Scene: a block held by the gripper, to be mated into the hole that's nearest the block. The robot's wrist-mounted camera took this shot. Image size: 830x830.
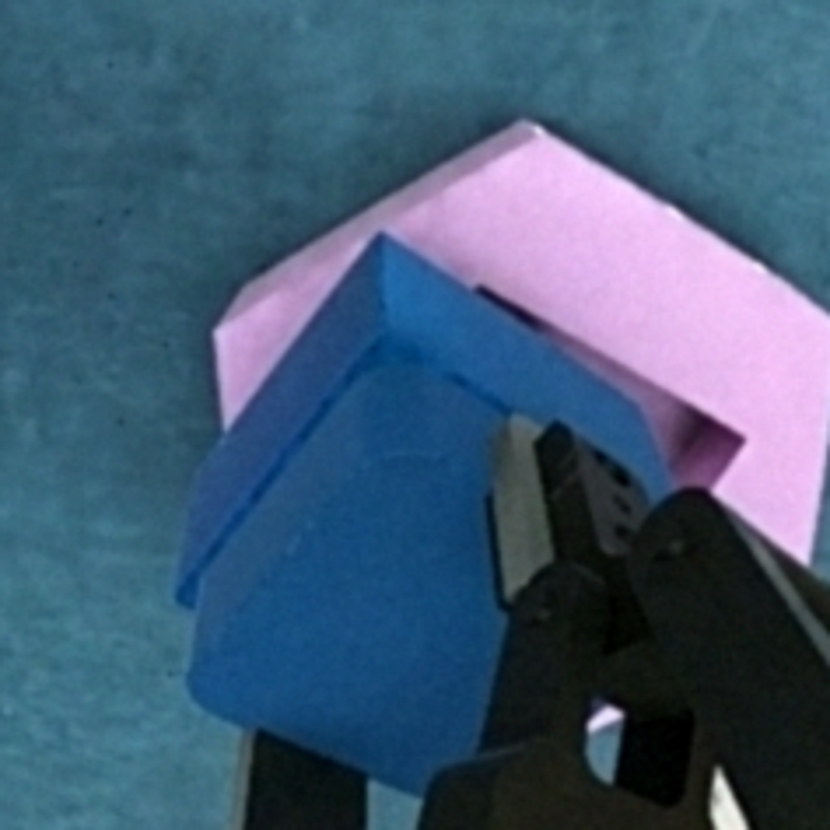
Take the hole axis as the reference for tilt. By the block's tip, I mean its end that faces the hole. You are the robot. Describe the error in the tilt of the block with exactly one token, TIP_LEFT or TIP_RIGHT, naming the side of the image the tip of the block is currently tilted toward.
TIP_LEFT

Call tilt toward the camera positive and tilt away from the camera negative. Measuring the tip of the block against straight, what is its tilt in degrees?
+12.0°

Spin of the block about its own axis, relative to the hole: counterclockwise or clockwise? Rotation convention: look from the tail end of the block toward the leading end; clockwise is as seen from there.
Clockwise

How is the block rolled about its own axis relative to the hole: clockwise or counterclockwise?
Clockwise

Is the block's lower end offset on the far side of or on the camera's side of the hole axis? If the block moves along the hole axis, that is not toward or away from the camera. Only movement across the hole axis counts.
Camera's side
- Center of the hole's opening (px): x=535, y=493
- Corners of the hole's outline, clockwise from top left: x=477, y=282, x=749, y=438, x=581, y=668, x=322, y=549
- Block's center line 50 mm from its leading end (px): x=433, y=614
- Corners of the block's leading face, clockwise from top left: x=379, y=227, x=643, y=407, x=446, y=604, x=194, y=474
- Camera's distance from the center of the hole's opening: 22.7 cm
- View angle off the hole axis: 26.5°
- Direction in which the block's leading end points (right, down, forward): [-0.07, -0.63, 0.77]
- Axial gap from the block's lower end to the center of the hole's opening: 15.8 mm
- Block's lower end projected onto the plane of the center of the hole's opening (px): x=417, y=411
